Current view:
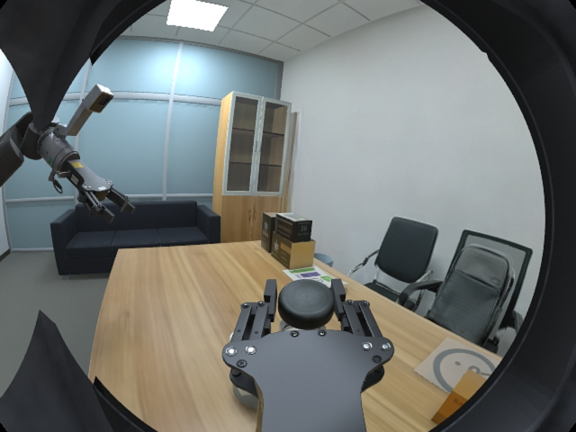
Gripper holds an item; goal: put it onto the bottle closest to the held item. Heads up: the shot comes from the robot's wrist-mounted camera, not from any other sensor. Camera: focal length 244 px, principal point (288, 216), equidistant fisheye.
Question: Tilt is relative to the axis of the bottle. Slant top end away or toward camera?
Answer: away

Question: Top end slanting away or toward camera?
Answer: toward
